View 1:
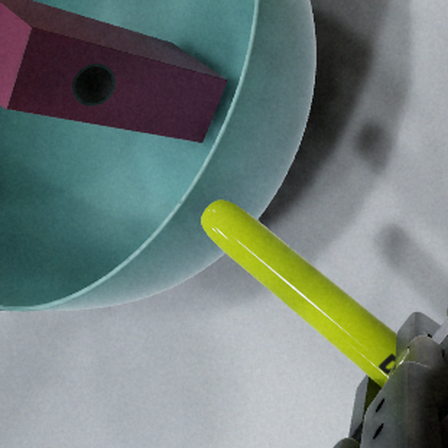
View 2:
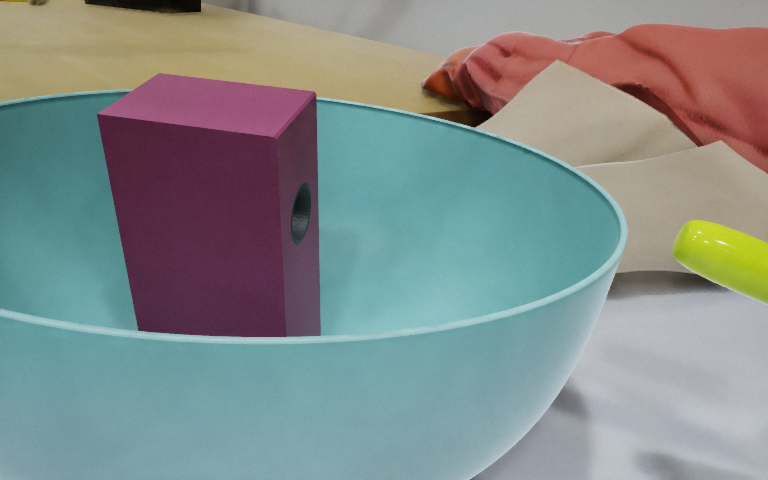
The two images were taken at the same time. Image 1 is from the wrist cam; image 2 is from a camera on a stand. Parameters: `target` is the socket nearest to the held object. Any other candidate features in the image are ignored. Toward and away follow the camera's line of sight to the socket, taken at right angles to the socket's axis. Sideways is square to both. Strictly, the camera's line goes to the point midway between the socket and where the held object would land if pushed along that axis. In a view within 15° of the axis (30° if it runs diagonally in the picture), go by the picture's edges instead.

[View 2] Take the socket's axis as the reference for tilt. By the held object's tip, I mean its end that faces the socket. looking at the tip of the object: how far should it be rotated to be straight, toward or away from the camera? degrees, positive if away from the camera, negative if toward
+2°
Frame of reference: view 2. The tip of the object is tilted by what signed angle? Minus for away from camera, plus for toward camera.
+2°
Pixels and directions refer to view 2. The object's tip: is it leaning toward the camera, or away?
toward
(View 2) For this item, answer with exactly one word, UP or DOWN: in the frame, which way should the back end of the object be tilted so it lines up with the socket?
UP
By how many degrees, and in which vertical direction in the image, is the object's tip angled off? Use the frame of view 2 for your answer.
15° up
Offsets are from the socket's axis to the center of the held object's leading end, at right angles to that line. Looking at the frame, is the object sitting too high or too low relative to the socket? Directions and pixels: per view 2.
Too high
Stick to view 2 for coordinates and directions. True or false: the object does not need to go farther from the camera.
False
